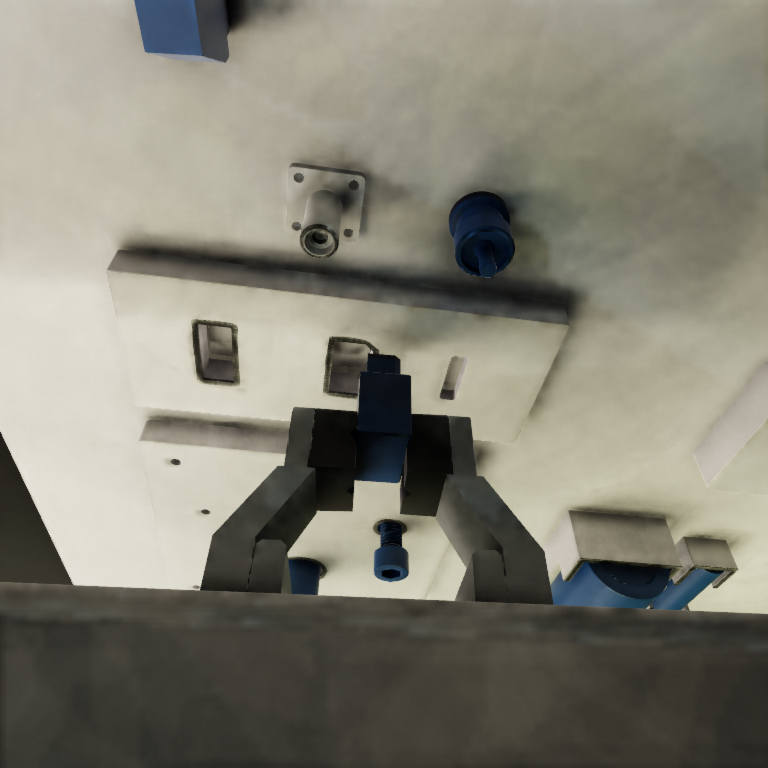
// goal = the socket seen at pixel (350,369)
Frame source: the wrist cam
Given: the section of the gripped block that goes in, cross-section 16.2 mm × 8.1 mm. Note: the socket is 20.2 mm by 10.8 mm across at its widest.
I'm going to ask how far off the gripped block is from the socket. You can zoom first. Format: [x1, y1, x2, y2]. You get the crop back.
[290, 210, 590, 510]
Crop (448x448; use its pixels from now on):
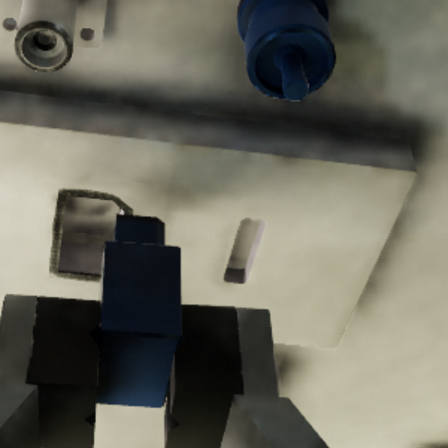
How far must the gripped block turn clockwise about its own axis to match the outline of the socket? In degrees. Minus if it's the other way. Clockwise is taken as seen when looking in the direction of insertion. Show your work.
Across its leading end, its midline runs from (112, 245) to (160, 249)
Matched to the socket, that would run from (112, 244) to (160, 249)
So it's rolled about 2° counterclockwise
=> +2
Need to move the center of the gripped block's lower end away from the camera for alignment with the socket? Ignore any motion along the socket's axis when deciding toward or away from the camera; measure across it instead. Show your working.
Leading end at (136, 247), socket at (90, 238)
Gap along the axis ≈ 12.3 mm
Pushed straight in, it lands at (137, 198)
Its miss has a component of 42.4 px towards the camera
Scale that way ≈ 4.02 px/mm
Offset = 42.4 / 4.02 = 10.5 mm
=> Yes
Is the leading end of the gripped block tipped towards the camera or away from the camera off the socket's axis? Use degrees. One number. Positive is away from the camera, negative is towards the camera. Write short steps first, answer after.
If it were straight, the gripped block would be seen about 45° from end-on
It's seen about 51° from end-on
Its back end leans 51 - 45 = 6° away from the camera, so its leading end points towards the camera
=> -6
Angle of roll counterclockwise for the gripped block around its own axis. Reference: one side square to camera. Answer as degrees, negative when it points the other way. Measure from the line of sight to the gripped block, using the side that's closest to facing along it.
-5
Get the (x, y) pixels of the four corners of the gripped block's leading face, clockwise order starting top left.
(116, 213), (166, 217), (154, 277), (108, 274)
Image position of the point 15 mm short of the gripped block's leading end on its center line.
(134, 320)
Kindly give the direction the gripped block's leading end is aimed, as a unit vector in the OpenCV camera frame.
[0.02, -0.78, 0.62]
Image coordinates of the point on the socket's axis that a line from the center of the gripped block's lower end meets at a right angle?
(87, 287)
